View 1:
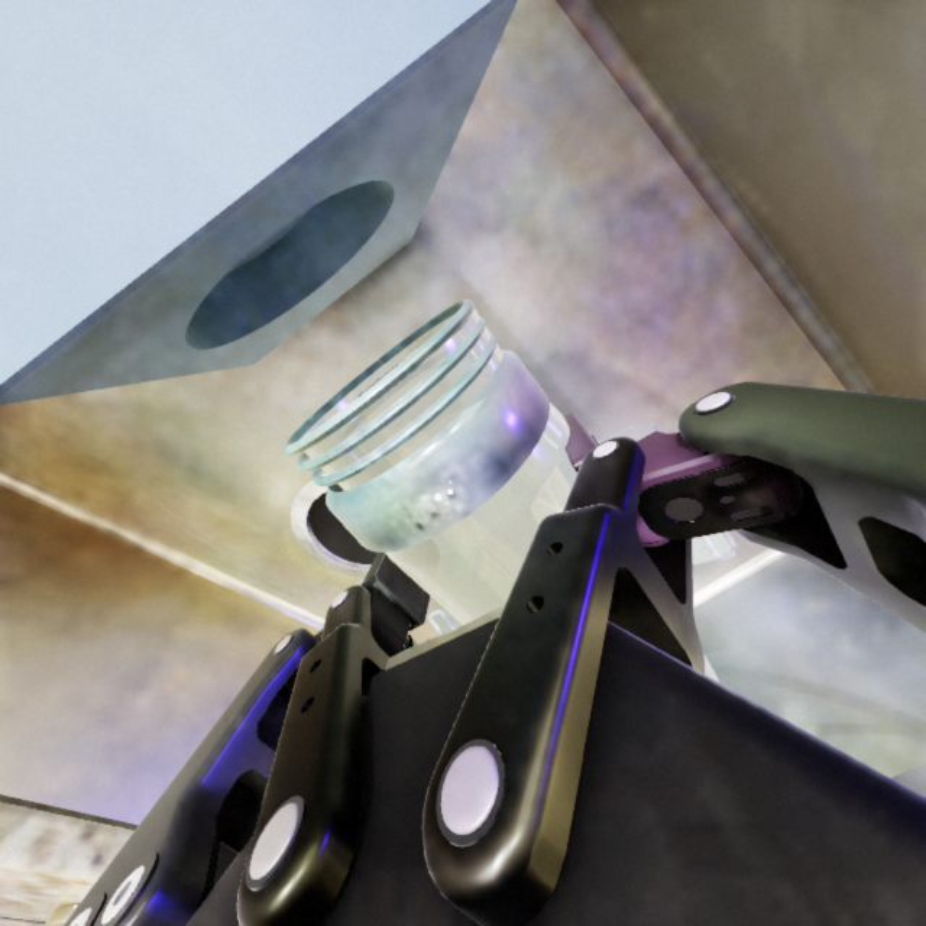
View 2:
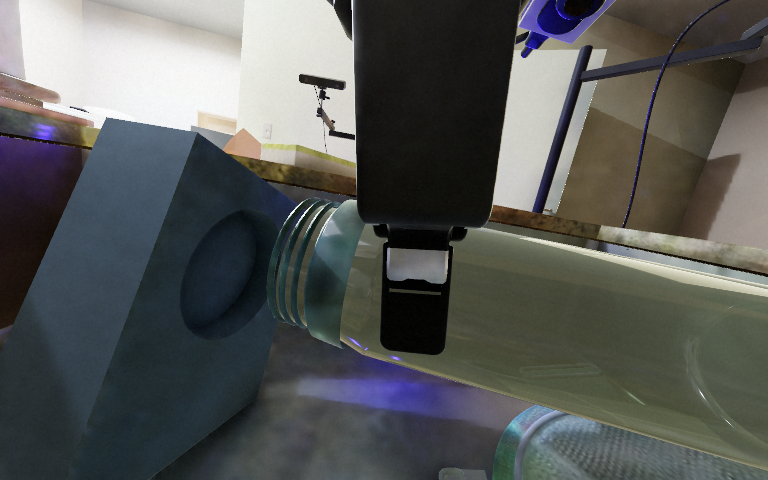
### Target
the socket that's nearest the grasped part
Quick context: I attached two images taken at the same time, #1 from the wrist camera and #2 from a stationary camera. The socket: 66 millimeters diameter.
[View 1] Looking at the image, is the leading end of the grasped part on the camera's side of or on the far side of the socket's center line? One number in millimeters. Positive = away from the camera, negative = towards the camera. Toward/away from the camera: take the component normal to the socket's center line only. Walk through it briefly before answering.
View 1: leading end at (373, 370), socket at (297, 273)
View 2: leading end at (304, 258), socket at (243, 272)
Let g be the gap along the axis, d the offset away from view 1's camera, and s the offset to the right in view 1
s ≈ -0.7 mm
In view 1 it looks 26.6 mm out along the axis: 0.98 g + 0.21 d = 26.6
In view 2 it looks -13.9 mm across the axis (down is positive): 1.0 d - 0.1 s = -13.9
Solving: g = 30.1 mm, d = -14.0 mm
Final answer: -14.0
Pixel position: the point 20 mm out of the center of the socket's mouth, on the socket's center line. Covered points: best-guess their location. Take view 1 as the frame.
(350, 337)
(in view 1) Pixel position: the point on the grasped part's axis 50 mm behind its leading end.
(477, 496)
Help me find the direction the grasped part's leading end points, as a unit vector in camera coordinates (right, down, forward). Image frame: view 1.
[-0.57, -0.71, -0.41]
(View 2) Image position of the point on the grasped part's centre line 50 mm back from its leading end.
(401, 281)
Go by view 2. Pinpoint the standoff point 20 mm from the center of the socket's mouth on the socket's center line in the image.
(278, 281)
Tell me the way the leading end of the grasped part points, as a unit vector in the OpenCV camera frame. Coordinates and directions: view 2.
[-0.97, -0.21, 0.13]
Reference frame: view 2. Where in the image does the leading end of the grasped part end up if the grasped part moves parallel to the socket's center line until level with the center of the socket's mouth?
(251, 246)
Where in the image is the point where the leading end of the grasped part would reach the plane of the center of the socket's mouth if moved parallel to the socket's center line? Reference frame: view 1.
(285, 263)
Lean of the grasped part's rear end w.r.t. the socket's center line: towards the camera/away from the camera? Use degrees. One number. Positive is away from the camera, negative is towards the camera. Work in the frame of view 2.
0
